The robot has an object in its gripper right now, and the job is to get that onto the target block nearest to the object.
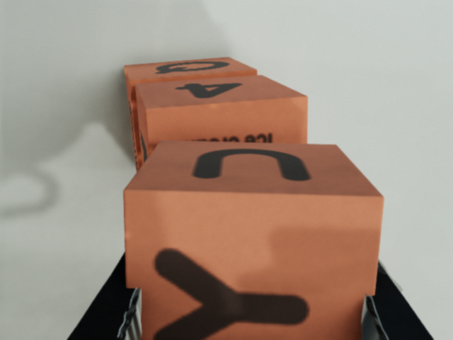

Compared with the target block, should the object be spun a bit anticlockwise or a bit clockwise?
anticlockwise
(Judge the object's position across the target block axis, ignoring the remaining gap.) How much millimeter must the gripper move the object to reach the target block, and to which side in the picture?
1.0 mm to the left
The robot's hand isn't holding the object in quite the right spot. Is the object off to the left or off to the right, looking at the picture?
It's off to the right.
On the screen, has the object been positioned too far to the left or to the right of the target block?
It has been positioned too far to the right.
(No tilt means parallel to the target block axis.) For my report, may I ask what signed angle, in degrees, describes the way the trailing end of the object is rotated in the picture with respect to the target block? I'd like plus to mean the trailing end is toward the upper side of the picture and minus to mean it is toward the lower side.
+4°
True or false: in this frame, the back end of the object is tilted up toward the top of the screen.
True
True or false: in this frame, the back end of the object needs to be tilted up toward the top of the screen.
False
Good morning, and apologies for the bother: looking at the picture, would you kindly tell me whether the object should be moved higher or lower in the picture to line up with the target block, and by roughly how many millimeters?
Higher, by 9.0 mm
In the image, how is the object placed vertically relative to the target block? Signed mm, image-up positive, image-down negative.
-9.0 mm
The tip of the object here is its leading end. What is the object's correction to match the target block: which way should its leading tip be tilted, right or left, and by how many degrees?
Left, 14 degrees
